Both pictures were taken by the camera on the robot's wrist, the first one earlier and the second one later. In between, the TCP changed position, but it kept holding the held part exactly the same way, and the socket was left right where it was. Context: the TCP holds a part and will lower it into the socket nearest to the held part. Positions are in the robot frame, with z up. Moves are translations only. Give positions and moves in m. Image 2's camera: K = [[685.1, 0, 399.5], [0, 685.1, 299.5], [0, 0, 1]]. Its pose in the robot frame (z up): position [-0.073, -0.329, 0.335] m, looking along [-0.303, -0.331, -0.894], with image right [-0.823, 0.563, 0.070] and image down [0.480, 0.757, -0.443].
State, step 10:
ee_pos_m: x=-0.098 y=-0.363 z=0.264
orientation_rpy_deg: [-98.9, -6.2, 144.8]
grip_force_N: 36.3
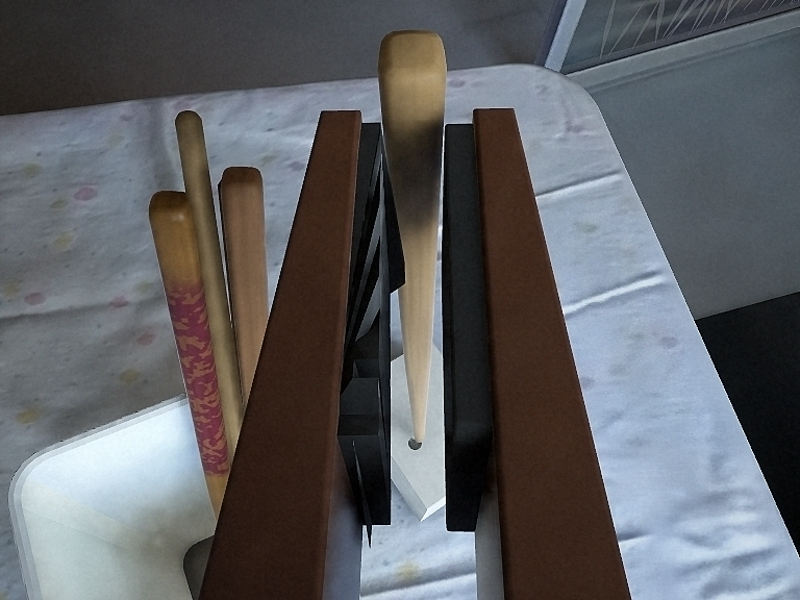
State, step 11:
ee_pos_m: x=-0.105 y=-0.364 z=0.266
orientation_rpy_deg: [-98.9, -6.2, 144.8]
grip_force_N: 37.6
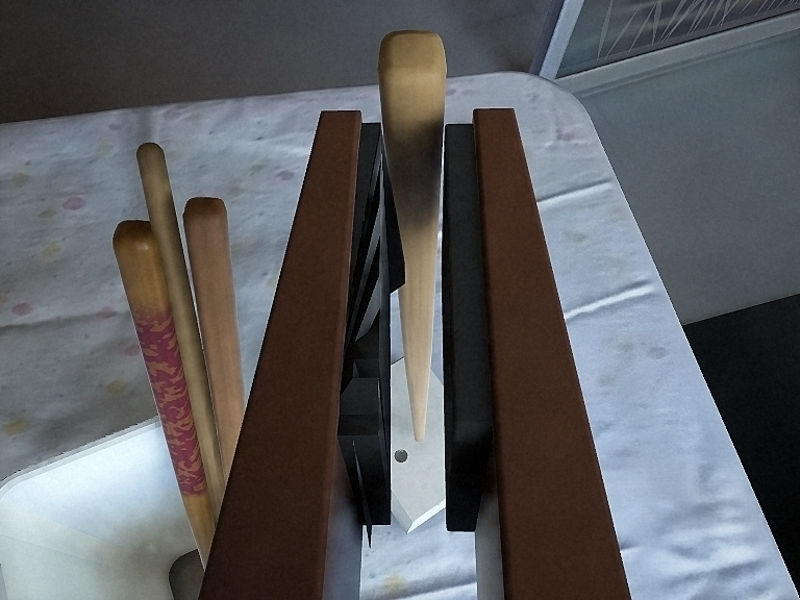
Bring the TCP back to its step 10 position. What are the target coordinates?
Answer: x=-0.098 y=-0.363 z=0.264
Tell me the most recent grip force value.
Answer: 37.6 N
